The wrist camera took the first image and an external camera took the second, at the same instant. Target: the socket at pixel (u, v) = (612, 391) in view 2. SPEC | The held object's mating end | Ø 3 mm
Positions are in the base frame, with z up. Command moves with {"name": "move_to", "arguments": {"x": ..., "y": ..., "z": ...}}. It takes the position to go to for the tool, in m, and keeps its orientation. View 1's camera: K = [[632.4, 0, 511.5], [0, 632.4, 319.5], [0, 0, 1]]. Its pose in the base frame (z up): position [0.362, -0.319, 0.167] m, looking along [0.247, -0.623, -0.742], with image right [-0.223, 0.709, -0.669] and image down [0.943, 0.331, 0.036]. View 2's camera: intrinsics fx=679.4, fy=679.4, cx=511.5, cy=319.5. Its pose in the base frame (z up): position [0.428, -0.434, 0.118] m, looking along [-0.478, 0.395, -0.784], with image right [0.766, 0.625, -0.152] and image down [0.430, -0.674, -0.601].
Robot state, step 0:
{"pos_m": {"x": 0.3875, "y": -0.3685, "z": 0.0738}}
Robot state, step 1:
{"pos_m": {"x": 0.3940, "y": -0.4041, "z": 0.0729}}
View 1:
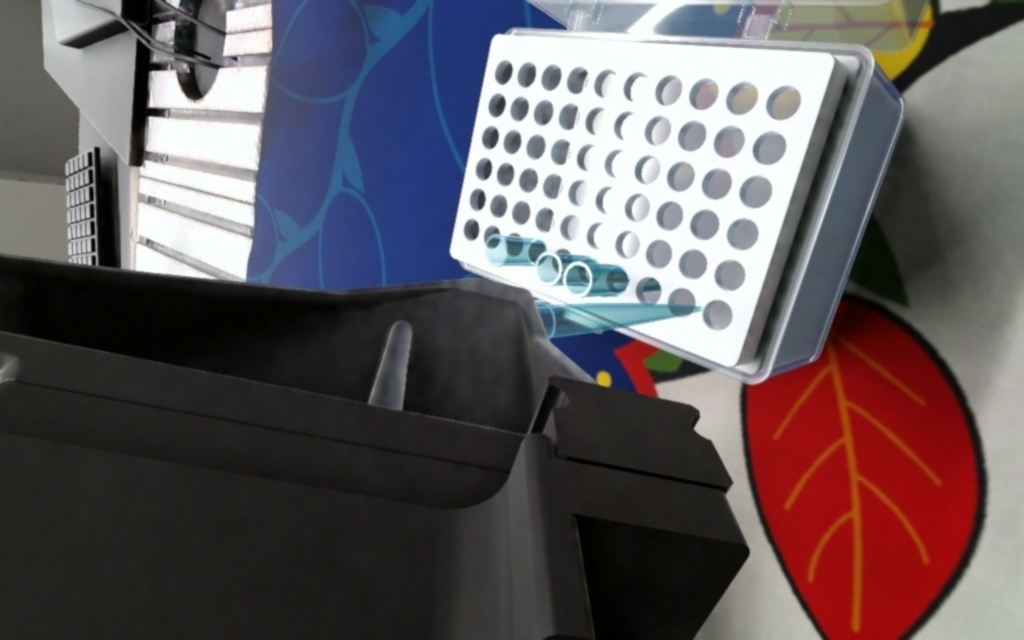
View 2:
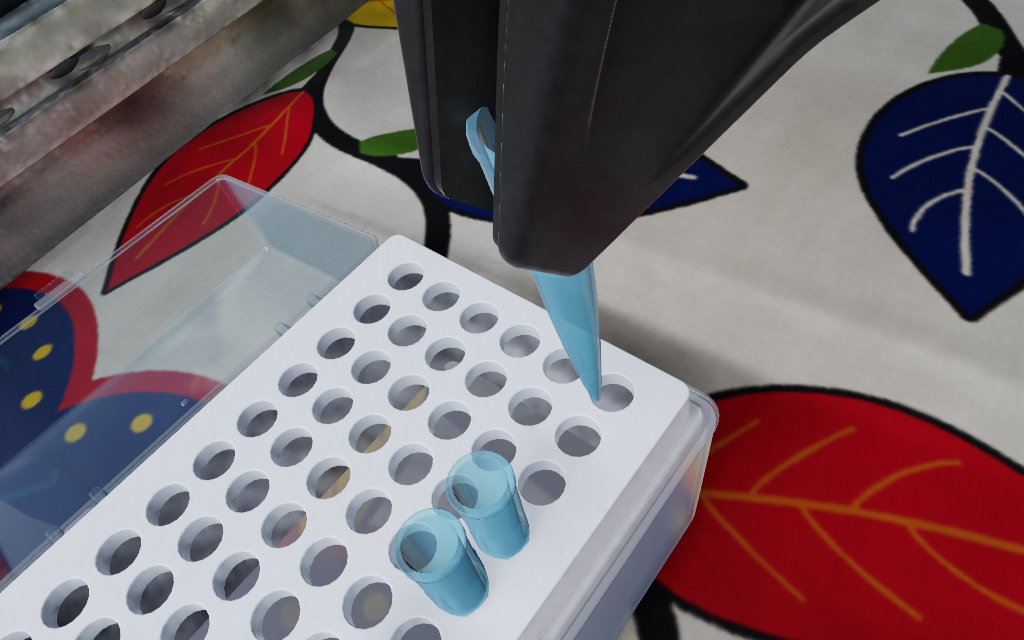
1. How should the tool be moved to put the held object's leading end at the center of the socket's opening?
{"name": "move_to", "arguments": {"x": 0.3946, "y": -0.4003, "z": 0.0703}}
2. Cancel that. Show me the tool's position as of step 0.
{"x": 0.3875, "y": -0.3685, "z": 0.0738}
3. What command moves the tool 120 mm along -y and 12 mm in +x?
{"name": "move_to", "arguments": {"x": 0.4060, "y": -0.5241, "z": 0.0729}}
